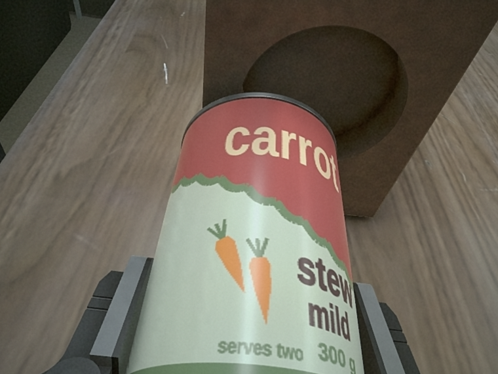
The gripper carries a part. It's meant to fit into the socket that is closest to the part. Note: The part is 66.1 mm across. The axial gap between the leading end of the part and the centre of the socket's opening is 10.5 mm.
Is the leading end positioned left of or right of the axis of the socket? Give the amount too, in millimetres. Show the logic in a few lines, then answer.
Leading end at (258, 155), socket at (321, 106)
Gap along the axis ≈ 10.5 mm
Pushed straight in, it lands at (259, 139)
Its miss has a component of 63.4 px left
Scale that way ≈ 2.33 px/mm
Offset = 63.4 / 2.33 = 27.2 mm
So: left, 27.2 mm
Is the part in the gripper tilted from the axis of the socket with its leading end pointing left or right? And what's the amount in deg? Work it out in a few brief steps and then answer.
Leading end at (258, 155)
50 mm back along its center line: (252, 258)
If it were straight, that would be at (254, 256)
The difference has a component of 2.7 px left
At about 2.87 px/mm, that's 2.7 / 2.87 = 0.9 mm
Its back end leans asin(0.9 / 50) = 1° that way, so its leading end points right
So: right, 1°
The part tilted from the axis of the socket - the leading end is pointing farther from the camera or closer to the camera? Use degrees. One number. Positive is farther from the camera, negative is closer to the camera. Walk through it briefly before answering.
Leading end at (258, 155)
50 mm back along its center line: (252, 258)
If it were straight, that would be at (254, 256)
The difference has a component of 1.9 px farther from the camera
At about 1.54 px/mm, that's 1.9 / 1.54 = 1.2 mm
Its back end leans asin(1.2 / 50) = 1° that way, so its leading end points closer to the camera
So: -1
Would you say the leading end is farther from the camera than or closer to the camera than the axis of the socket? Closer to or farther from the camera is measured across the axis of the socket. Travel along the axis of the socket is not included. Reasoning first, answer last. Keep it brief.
Leading end at (258, 155), socket at (321, 106)
Gap along the axis ≈ 10.5 mm
Pushed straight in, it lands at (259, 139)
Its miss has a component of 29.0 px farther from the camera
Scale that way ≈ 1.83 px/mm
Offset = 29.0 / 1.83 = 15.8 mm
So: farther
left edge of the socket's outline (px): (240, 111)
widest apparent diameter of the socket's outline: 171 px
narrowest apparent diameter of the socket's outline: 136 px
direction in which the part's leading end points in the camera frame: [0.06, -0.77, 0.64]
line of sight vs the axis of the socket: 37°
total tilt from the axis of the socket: 2°
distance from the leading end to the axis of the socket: 31.5 mm
